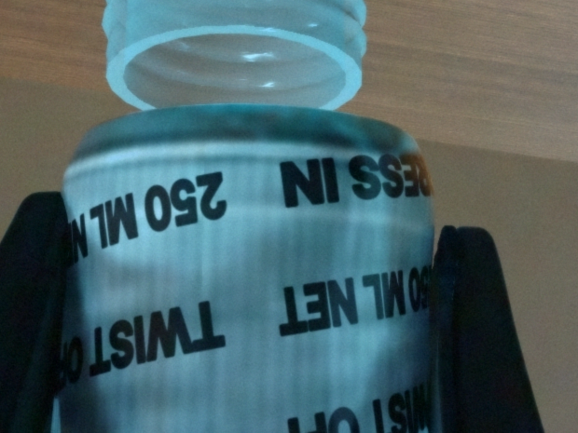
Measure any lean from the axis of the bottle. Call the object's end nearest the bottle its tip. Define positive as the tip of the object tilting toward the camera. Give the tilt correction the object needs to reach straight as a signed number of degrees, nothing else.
-8
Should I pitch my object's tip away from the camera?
Yes.
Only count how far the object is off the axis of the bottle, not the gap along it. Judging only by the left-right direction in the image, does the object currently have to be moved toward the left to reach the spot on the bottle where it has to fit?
Yes
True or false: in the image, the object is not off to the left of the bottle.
True
